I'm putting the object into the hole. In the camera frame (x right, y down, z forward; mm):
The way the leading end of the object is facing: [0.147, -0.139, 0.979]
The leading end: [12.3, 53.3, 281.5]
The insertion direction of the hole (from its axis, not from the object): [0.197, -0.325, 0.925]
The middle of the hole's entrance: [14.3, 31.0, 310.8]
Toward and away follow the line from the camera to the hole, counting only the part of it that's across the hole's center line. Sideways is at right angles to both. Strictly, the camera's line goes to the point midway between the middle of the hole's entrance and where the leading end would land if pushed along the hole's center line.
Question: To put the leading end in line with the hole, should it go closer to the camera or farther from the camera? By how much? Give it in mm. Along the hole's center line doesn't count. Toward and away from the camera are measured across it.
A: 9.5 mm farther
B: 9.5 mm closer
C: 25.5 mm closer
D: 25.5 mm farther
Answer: B
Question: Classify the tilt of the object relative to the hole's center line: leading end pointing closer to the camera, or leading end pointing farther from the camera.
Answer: Farther
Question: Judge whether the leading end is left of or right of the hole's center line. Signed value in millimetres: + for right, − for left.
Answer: 7.8
